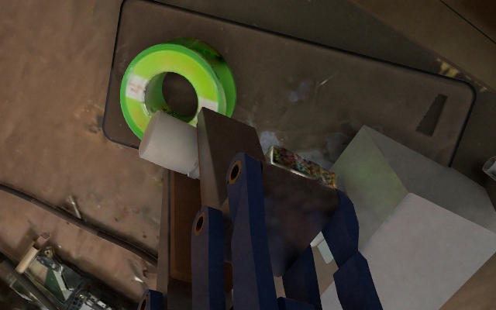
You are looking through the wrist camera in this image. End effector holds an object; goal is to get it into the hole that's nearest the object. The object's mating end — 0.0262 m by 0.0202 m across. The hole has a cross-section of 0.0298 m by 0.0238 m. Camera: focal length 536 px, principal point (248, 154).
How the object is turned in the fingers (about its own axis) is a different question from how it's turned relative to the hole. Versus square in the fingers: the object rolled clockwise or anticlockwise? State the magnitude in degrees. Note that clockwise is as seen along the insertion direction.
clockwise, 11.2°
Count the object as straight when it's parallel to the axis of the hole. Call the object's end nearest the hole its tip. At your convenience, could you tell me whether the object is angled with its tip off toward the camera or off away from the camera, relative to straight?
Toward
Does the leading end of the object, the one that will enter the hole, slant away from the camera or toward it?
toward
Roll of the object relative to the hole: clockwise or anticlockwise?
clockwise
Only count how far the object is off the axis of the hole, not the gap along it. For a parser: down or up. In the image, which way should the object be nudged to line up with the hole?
down
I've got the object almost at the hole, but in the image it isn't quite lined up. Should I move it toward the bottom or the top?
bottom
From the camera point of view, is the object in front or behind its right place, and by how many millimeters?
Behind, 4.1 mm
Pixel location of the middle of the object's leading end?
(326, 212)
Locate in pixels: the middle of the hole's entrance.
(331, 220)
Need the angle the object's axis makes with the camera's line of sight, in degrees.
61.4°
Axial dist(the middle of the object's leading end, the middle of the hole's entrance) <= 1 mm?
yes
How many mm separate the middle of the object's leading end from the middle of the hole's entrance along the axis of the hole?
0.9 mm
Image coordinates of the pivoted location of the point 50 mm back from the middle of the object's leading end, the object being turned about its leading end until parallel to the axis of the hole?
(214, 163)
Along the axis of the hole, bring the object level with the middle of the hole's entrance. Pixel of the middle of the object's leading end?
(328, 212)
